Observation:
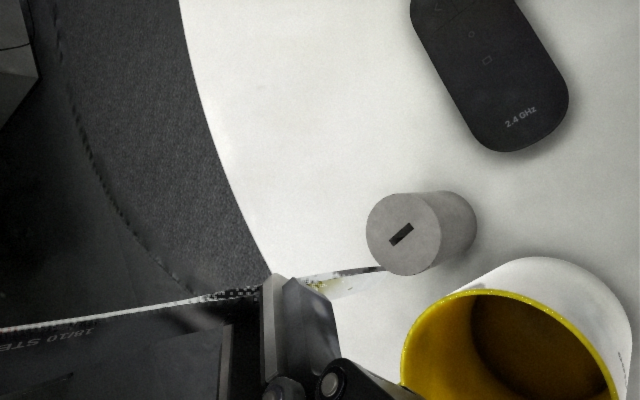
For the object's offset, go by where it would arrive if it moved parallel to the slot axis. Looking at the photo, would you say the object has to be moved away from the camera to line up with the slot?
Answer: No

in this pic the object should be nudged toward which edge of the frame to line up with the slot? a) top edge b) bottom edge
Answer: a

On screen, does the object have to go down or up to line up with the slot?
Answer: Up

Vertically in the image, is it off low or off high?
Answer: Low

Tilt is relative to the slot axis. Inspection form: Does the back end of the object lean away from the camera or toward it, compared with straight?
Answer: The back end leans 6° toward the camera.

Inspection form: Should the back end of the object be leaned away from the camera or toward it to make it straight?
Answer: The back end should be leaned 6° away from the camera.

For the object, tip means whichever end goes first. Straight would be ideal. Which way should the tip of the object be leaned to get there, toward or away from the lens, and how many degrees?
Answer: Toward the lens, 6°

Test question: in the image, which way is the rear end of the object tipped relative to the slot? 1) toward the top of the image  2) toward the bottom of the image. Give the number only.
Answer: 1

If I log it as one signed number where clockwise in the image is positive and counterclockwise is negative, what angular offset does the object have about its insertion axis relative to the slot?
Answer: -11°

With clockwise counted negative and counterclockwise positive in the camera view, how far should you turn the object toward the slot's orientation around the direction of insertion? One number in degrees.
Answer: -11°

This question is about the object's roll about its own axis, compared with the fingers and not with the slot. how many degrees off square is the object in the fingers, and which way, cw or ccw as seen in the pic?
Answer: 10° ccw

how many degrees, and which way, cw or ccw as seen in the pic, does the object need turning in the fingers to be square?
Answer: 10° cw

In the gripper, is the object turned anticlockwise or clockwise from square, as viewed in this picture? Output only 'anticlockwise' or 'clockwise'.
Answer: anticlockwise
